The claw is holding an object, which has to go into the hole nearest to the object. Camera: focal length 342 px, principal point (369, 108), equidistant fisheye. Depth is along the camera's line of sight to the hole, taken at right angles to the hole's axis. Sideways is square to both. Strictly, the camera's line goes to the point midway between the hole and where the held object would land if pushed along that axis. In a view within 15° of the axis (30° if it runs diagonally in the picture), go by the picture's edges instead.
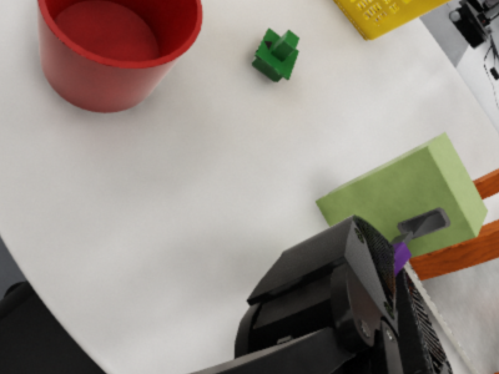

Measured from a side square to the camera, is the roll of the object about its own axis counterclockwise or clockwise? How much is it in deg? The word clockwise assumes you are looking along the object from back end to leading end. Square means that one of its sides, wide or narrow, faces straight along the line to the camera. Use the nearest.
25° clockwise
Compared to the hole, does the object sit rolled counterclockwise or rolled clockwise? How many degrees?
1° counterclockwise
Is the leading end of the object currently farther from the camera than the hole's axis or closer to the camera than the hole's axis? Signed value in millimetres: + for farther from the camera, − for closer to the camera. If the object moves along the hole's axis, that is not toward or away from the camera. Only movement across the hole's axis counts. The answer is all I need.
8.9
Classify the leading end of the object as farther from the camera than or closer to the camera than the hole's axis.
Farther
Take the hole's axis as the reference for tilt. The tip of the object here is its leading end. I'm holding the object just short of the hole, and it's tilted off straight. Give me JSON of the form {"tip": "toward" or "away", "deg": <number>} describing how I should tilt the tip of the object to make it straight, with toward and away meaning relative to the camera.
{"tip": "away", "deg": 5}
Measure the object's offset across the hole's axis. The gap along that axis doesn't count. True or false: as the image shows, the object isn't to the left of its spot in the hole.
False
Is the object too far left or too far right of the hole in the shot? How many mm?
Left, 3.5 mm
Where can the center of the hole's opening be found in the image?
(423, 224)
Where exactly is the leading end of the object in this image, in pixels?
(407, 233)
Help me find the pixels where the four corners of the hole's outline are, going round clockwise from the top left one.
(399, 224), (438, 209), (447, 225), (408, 239)
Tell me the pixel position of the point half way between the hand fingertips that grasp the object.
(373, 272)
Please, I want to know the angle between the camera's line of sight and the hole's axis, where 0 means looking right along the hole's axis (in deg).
35
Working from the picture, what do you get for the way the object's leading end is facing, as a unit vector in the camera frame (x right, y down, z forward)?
[0.52, -0.24, 0.82]
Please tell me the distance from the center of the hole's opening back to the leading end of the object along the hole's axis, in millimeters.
2.3
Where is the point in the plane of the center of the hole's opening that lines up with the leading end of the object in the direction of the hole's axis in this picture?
(408, 231)
